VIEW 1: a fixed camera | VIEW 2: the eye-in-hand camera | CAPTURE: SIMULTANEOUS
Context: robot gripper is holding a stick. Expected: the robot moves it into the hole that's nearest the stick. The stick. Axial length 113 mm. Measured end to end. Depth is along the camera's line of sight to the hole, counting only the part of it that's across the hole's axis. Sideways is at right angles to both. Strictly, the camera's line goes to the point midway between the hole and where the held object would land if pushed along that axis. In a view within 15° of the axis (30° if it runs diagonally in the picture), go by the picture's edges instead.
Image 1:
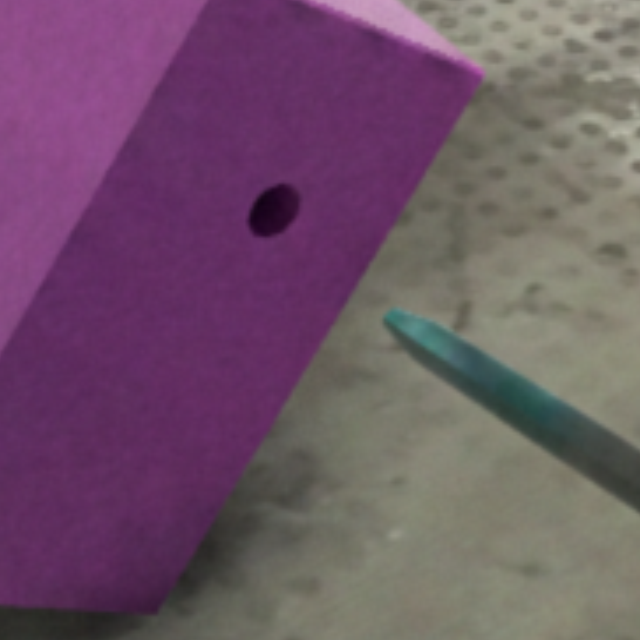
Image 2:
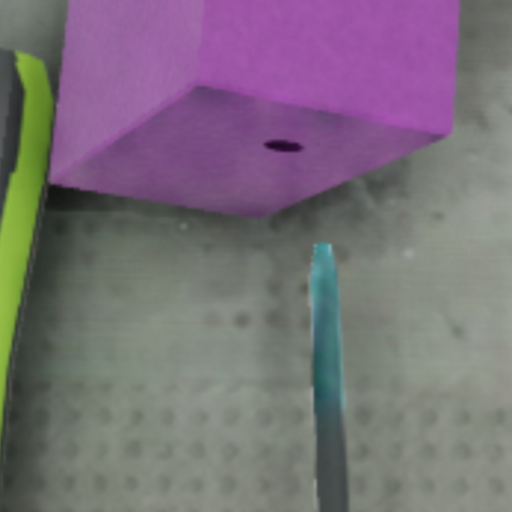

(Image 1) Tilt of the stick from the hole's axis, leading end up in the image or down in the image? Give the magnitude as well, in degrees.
down, 8.8°
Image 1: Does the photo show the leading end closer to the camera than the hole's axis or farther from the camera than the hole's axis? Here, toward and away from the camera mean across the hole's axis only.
farther
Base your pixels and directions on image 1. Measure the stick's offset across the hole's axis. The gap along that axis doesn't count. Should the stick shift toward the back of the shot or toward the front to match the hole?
Toward the front
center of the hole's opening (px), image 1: (274, 210)
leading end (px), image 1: (391, 318)
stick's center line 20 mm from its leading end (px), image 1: (569, 434)
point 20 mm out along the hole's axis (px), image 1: (415, 349)
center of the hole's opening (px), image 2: (283, 146)
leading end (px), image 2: (322, 245)
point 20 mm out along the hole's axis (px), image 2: (270, 313)
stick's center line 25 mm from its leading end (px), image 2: (330, 452)
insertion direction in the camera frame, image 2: [0.05, -0.97, 0.22]
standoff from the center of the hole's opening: 11 mm
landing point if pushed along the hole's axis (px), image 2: (328, 160)
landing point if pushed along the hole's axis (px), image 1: (320, 249)
